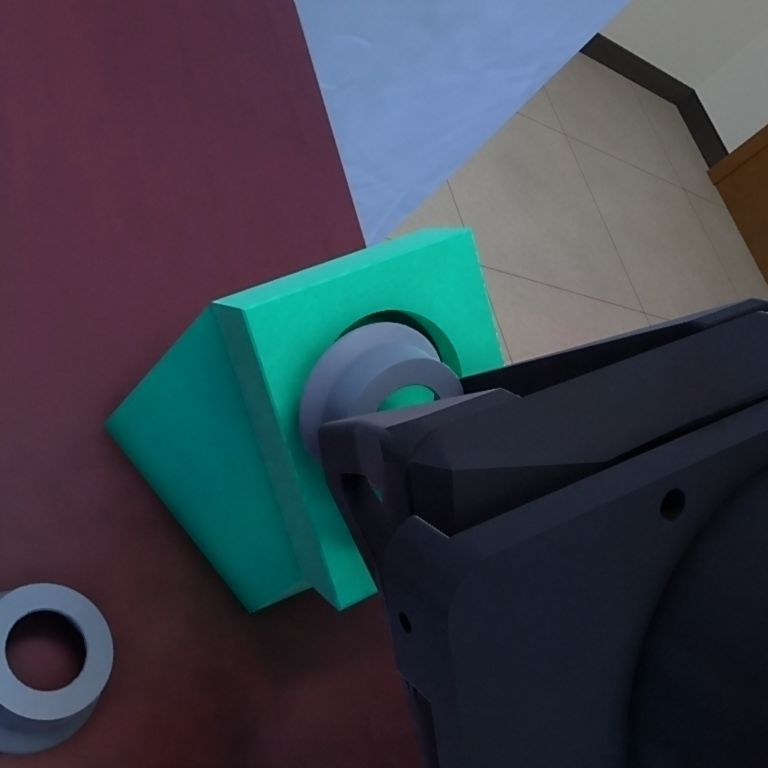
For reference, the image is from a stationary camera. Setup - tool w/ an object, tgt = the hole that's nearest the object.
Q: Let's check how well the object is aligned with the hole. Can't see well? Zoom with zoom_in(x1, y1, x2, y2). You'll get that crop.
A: zoom_in(140, 220, 540, 620)
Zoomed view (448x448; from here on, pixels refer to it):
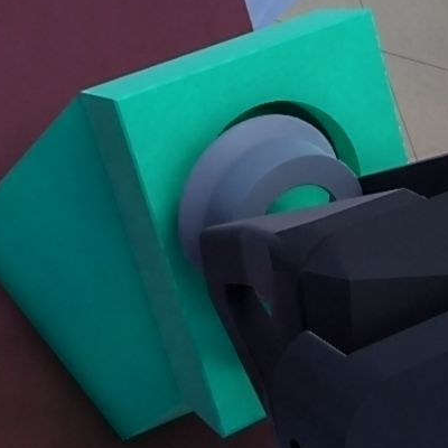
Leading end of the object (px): [260, 203]
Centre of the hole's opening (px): [282, 191]
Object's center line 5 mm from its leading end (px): [273, 212]
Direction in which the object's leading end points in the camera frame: [-0.51, -0.33, 0.80]
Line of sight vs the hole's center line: 28 degrees
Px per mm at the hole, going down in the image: 4.7
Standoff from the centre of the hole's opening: 6.3 mm
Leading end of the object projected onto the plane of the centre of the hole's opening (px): [248, 199]
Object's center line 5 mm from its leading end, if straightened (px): [271, 207]

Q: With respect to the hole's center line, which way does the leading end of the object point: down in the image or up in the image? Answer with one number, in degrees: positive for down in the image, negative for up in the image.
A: -9

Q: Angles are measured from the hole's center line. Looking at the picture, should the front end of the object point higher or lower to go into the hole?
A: lower

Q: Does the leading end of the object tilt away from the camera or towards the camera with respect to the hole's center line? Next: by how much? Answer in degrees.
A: Towards, 10 degrees

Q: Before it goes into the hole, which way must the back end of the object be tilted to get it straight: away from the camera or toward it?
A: The back end must be tilted 10° toward the camera.

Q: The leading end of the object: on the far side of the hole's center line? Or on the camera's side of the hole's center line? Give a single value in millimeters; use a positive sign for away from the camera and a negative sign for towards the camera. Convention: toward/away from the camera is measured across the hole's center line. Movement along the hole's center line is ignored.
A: -7.0
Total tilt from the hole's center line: 13 degrees
